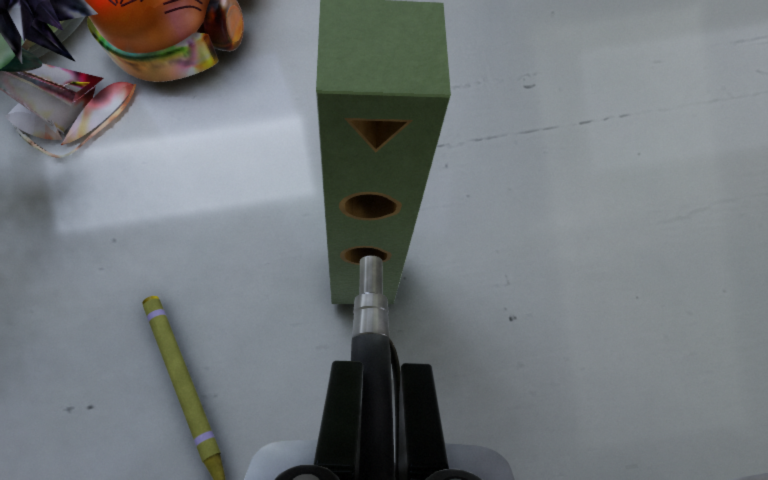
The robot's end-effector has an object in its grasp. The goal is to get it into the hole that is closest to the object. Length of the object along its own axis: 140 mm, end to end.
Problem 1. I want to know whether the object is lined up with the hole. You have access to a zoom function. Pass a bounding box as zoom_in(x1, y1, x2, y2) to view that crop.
zoom_in(220, 40, 510, 330)
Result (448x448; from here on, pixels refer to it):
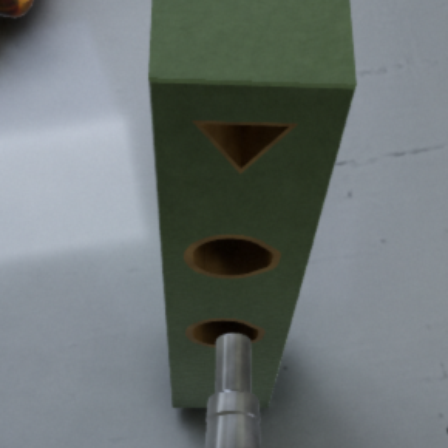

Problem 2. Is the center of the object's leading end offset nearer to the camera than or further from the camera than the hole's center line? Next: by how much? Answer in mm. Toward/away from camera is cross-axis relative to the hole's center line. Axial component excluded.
Nearer, 10.8 mm

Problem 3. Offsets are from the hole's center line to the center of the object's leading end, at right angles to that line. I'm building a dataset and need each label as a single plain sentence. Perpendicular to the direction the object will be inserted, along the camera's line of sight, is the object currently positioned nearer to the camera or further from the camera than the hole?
It is positioned nearer to the camera.

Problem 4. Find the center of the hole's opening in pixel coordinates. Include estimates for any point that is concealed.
[232, 257]

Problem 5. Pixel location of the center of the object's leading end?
[233, 339]

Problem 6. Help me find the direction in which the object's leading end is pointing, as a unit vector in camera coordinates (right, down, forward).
[-0.01, -0.89, 0.46]

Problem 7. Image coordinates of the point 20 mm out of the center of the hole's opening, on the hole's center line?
[232, 352]

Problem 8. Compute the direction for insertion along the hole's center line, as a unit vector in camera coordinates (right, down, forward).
[-0.01, -0.91, 0.41]

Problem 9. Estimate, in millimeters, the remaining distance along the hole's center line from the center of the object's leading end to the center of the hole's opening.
21.9 mm

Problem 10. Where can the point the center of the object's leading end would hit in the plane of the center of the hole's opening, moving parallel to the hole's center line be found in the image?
[233, 230]
